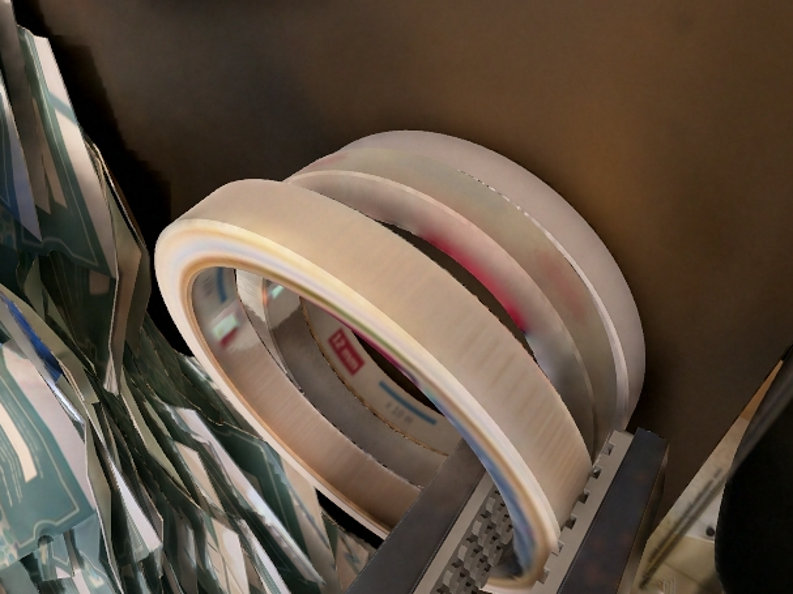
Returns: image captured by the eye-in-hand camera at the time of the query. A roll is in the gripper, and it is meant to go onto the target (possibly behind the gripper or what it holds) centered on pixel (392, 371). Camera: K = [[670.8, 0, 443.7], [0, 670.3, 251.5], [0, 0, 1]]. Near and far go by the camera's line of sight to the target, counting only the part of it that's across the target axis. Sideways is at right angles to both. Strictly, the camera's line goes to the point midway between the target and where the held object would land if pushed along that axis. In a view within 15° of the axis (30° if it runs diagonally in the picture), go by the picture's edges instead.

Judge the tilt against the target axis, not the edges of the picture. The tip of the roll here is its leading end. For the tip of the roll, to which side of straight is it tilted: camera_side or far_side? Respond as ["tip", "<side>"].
["tip", "camera_side"]
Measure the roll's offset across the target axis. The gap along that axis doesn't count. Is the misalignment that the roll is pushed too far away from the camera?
No
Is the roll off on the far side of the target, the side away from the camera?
No
